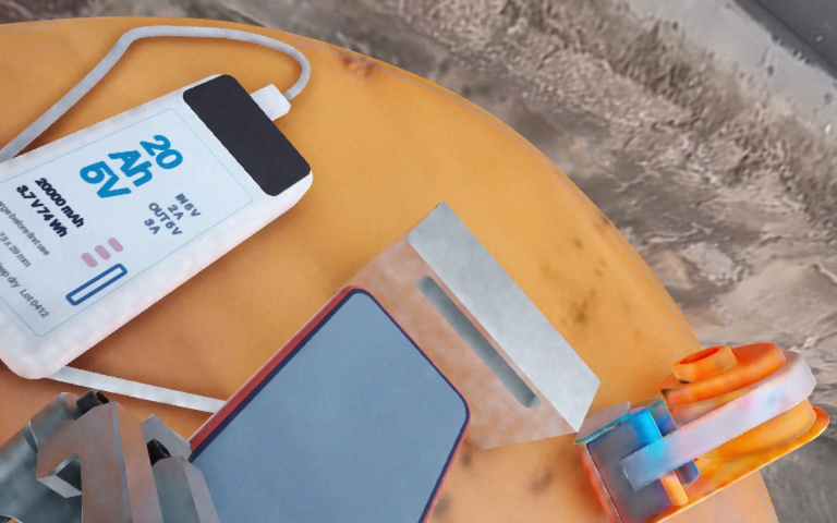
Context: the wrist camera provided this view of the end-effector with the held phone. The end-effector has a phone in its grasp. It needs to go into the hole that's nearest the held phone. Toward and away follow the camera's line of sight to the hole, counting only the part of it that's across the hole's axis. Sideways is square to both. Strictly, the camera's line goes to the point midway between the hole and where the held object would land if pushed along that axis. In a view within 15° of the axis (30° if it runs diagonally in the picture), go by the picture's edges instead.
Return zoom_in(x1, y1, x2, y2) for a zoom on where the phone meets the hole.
zoom_in(200, 110, 610, 520)
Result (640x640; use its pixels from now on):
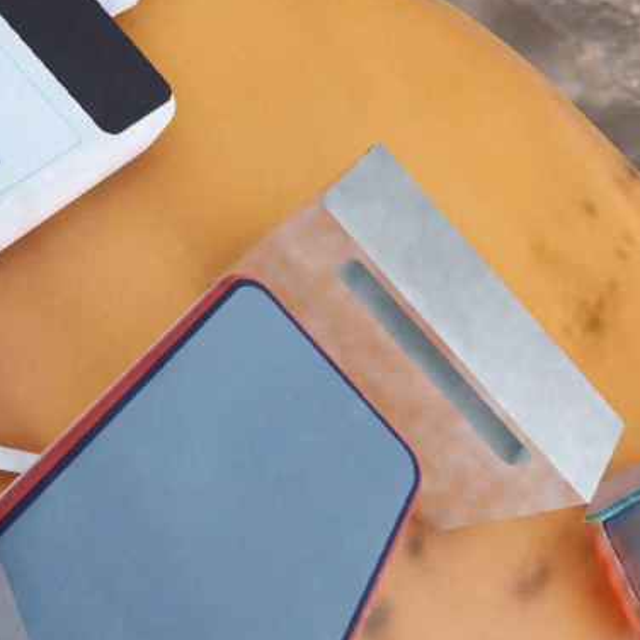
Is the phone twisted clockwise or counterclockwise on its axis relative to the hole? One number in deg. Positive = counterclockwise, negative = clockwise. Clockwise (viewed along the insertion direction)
0
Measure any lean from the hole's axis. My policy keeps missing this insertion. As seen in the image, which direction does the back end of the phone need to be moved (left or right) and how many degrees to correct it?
Left, 4 degrees
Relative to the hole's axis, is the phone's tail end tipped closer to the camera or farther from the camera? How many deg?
closer, 14°
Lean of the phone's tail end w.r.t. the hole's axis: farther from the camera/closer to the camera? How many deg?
closer, 14°
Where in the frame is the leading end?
(329, 371)
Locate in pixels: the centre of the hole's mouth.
(434, 364)
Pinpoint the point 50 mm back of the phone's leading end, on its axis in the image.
(244, 497)
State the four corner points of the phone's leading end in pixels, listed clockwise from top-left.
(237, 289), (260, 272), (422, 453), (396, 465)
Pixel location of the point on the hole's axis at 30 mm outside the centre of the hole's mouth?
(382, 438)
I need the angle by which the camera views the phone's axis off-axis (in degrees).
43°
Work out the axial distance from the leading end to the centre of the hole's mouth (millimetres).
24 mm
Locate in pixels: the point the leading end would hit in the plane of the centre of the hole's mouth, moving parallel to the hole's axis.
(373, 317)
